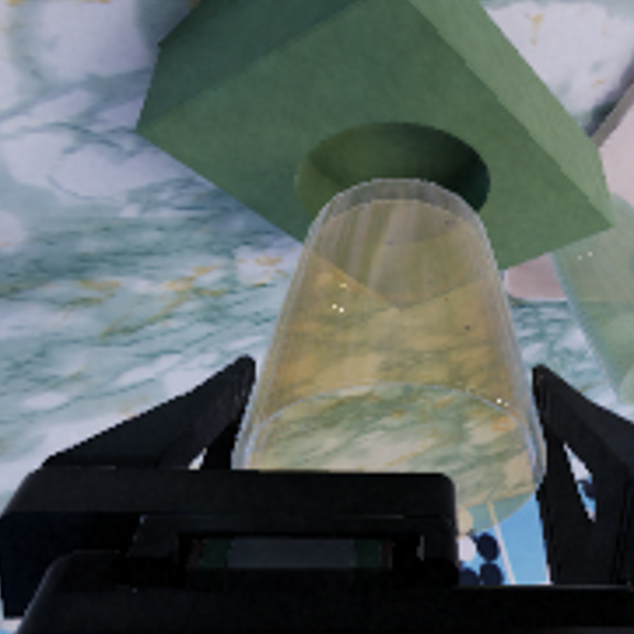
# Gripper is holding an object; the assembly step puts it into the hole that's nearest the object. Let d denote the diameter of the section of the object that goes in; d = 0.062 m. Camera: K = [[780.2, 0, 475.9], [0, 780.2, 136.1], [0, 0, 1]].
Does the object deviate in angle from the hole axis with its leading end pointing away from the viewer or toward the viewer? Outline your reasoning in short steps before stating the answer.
Leading end at (398, 241)
50 mm back along its center line: (395, 374)
If it were straight, that would be at (397, 391)
The difference has a component of 15.0 px toward the viewer
At about 1.64 px/mm, that's 15.0 / 1.64 = 9.1 mm
Its tail end leans asin(9.1 / 50) = 10° that way, so its leading end points away from the viewer
Answer: away
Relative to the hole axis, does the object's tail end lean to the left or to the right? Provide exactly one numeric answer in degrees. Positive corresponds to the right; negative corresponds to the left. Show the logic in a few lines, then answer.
Leading end at (398, 241)
50 mm back along its center line: (395, 374)
If it were straight, that would be at (397, 391)
The difference has a component of 2.2 px to the left
At about 3.72 px/mm, that's 2.2 / 3.72 = 0.6 mm
Its tail end leans asin(0.6 / 50) = 1° that way, so its leading end points to the right
Answer: -1
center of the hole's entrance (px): (393, 188)
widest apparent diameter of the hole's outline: 195 px
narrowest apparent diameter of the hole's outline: 121 px
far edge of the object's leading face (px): (397, 299)
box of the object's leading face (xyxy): [310, 175, 482, 299]
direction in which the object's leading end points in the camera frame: [-0.07, -0.60, 0.80]
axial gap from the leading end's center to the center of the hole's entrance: 24.2 mm
